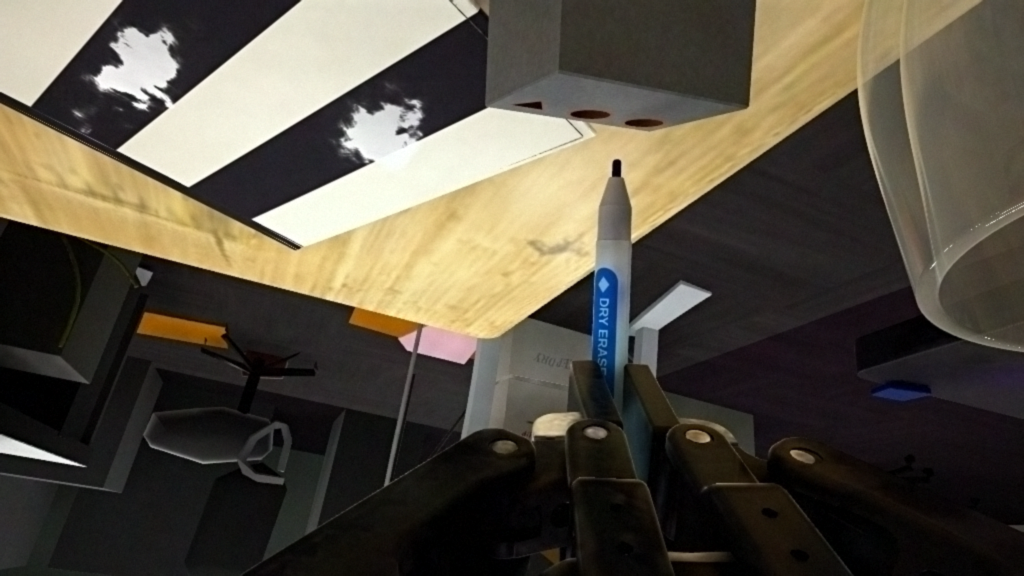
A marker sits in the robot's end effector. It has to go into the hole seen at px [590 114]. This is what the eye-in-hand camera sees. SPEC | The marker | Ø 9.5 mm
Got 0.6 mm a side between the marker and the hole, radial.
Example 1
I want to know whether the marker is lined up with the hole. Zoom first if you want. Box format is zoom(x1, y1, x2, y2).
zoom(510, 30, 750, 270)
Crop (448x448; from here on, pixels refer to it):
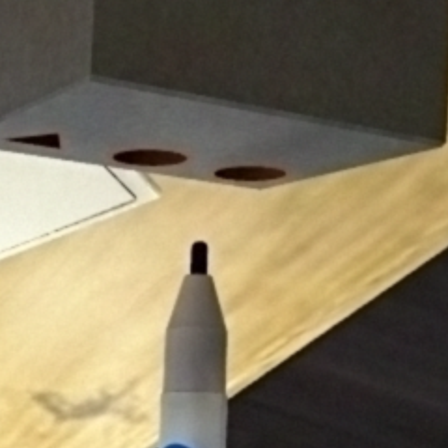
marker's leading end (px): (199, 241)
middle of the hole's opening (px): (149, 158)
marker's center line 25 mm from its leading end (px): (193, 415)
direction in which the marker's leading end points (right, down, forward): [0.04, -1.00, 0.02]
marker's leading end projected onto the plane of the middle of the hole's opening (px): (204, 159)
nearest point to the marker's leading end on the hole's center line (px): (145, 240)
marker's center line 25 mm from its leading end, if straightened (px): (190, 415)
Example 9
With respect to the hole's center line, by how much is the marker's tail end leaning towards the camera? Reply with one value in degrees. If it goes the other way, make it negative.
5
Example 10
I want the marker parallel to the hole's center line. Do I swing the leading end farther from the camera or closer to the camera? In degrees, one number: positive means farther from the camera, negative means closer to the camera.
-5
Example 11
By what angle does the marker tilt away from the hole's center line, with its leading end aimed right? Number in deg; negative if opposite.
-1
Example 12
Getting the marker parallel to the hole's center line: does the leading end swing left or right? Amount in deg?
right, 1°
